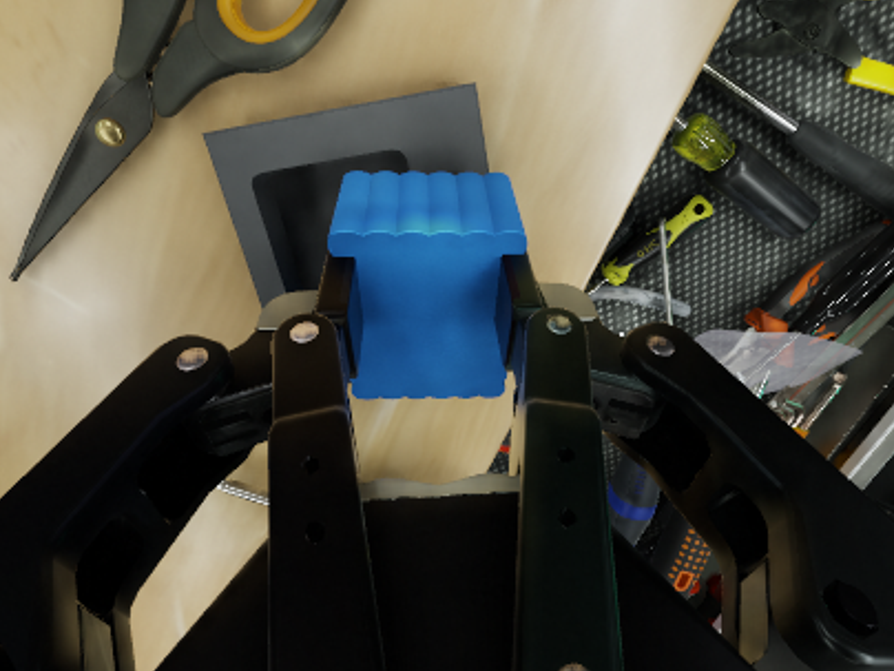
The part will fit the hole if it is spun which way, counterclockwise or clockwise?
counterclockwise
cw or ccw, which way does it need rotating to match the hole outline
ccw
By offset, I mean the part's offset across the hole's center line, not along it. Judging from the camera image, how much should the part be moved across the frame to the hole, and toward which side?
23.2 mm toward the left
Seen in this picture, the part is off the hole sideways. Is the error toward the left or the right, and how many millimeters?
Toward the right, 23.2 mm
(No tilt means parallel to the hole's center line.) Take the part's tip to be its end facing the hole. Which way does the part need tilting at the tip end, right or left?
Right
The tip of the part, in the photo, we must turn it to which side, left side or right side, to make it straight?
right
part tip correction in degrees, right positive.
8
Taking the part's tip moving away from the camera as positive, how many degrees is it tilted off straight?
-20°
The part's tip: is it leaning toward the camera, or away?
toward
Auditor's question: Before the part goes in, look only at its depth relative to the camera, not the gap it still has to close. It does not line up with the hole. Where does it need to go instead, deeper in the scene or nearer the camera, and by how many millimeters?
Deeper in the scene, 11.0 mm
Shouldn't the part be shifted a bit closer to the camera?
No
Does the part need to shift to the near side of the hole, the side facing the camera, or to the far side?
far
